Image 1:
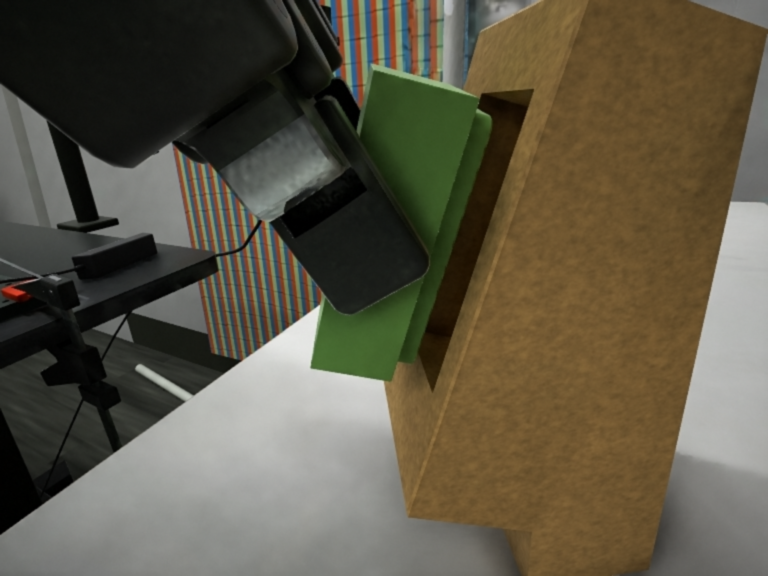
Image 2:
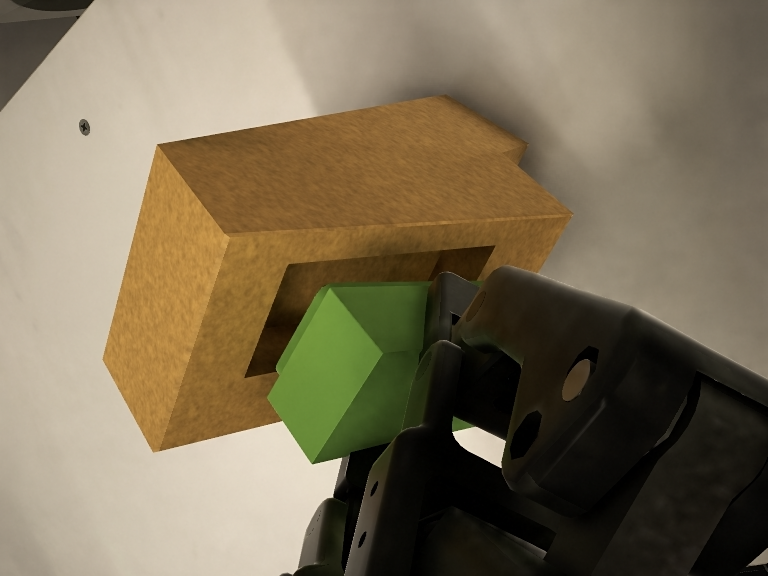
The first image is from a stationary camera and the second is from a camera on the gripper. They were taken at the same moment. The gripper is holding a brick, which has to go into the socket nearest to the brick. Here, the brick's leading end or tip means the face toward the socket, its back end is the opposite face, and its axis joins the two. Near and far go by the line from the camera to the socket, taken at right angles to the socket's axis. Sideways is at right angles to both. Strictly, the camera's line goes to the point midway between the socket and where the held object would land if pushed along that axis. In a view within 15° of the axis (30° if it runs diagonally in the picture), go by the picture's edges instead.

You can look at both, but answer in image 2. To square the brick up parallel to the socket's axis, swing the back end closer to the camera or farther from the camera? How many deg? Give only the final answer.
closer, 2°
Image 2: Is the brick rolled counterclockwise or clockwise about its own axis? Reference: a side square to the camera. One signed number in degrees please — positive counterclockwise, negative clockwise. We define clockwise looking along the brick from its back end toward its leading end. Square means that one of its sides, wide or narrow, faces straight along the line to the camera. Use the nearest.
+34
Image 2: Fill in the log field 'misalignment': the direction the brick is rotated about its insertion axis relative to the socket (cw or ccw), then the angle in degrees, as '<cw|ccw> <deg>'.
cw 7
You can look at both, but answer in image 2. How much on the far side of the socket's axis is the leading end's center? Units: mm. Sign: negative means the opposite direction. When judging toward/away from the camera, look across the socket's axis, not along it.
+2.3
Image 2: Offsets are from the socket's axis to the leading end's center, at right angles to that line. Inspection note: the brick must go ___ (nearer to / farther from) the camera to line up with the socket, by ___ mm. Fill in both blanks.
Nearer to, 2.3 mm
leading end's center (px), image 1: (439, 237)
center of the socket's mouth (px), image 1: (457, 237)
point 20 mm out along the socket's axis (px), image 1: (374, 218)
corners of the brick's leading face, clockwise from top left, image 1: (467, 102), (496, 118), (412, 369), (403, 313)
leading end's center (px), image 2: (388, 322)
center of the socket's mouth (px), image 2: (378, 307)
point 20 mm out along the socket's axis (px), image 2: (426, 363)
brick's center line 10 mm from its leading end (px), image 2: (412, 351)
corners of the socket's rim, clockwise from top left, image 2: (288, 264), (496, 245), (444, 338), (243, 378)
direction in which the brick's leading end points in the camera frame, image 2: [-0.56, -0.65, 0.51]
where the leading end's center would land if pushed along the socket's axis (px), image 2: (379, 312)
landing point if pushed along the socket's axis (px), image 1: (454, 240)
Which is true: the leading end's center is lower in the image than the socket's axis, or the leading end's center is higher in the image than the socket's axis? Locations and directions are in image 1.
lower
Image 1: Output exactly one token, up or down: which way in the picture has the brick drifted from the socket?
down
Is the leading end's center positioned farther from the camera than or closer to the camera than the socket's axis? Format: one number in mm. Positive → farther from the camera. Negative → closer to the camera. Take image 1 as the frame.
+2.2
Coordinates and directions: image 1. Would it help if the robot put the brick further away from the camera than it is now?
No
